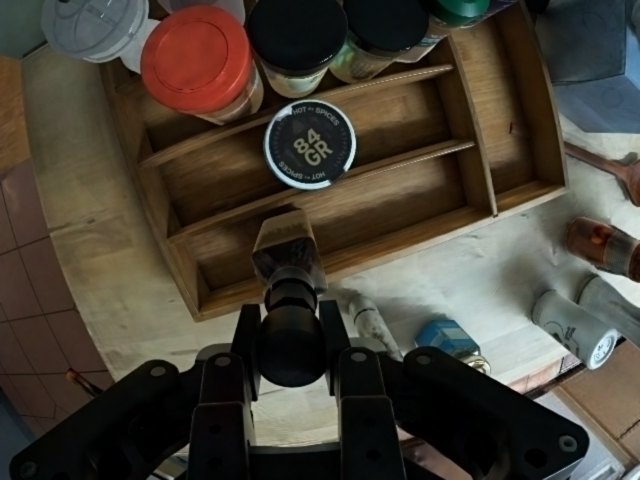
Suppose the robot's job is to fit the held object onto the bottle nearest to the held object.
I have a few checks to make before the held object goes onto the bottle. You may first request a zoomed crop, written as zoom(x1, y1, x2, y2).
zoom(230, 260, 350, 380)
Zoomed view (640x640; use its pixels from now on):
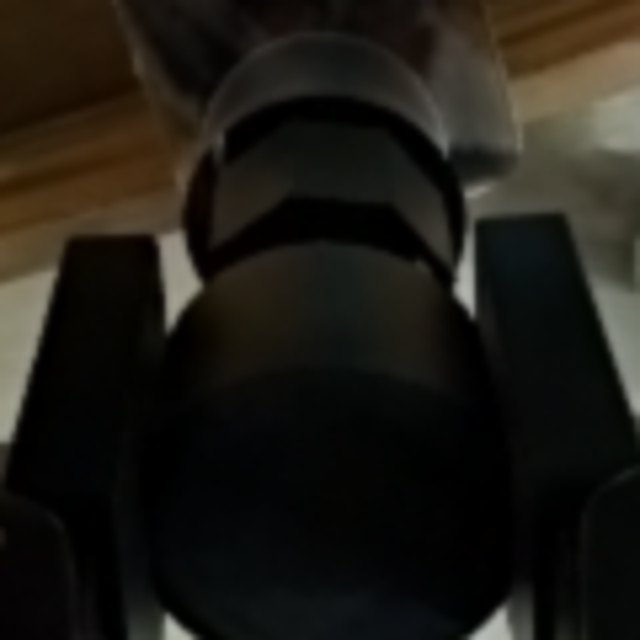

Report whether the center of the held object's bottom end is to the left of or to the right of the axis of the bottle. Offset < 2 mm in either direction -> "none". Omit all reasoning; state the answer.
none

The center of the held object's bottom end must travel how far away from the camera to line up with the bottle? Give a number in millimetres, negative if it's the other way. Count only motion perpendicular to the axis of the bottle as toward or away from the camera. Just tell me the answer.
-1.6

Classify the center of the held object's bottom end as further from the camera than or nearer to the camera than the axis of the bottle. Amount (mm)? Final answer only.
Further, 1.6 mm
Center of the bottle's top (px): (327, 309)
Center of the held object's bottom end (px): (326, 388)
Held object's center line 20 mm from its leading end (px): (330, 542)
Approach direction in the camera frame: [-0.09, -0.27, 0.96]
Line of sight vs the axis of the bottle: 29 deg
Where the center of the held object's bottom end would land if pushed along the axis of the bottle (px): (324, 326)
